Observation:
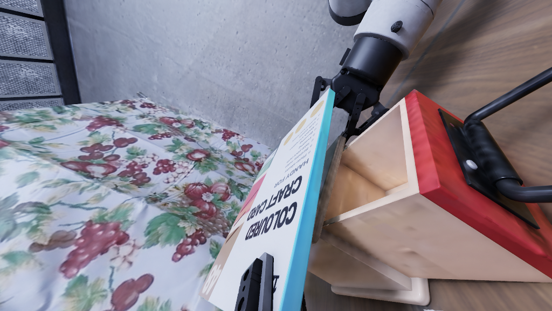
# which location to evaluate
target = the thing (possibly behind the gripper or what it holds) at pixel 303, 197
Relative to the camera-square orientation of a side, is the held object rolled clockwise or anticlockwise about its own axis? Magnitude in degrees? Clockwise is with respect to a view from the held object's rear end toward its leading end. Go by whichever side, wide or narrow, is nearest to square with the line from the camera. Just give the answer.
Anticlockwise, 33°
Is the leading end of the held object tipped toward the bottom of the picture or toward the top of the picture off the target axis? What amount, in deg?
Down, 3°
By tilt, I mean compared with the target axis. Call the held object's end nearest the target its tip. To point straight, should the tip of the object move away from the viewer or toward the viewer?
toward
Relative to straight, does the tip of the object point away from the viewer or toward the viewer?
away
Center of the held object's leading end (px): (275, 188)
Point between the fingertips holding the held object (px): (273, 277)
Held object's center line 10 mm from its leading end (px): (269, 185)
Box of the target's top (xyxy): [270, 133, 340, 255]
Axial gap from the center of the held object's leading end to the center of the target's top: 42.0 mm
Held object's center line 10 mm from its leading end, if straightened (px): (269, 185)
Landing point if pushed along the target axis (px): (300, 202)
